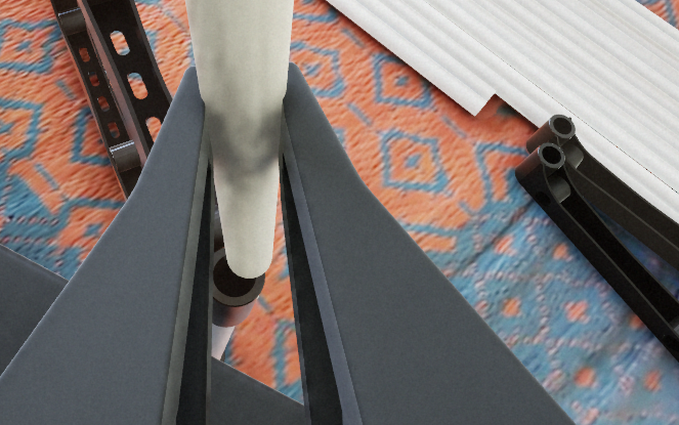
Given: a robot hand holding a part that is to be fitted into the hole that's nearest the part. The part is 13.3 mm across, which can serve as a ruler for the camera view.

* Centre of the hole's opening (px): [234, 275]
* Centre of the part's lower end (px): [249, 255]
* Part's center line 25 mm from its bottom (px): [248, 231]
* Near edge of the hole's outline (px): [227, 296]
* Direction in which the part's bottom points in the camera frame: [-0.02, 0.45, 0.89]
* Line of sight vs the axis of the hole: 15°
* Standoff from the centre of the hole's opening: 15.5 mm
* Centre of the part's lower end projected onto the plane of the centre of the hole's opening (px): [244, 269]
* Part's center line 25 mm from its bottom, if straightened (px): [258, 228]
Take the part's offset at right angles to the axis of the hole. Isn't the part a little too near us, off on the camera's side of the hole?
No
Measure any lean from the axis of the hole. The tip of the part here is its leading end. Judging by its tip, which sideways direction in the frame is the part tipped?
Right
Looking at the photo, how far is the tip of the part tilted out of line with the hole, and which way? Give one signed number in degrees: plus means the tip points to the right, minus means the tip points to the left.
5°
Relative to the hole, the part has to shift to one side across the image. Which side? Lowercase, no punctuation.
left
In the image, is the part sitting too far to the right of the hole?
Yes
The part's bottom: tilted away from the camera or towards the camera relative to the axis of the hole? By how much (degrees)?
3° away
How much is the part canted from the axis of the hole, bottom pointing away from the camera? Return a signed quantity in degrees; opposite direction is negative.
3
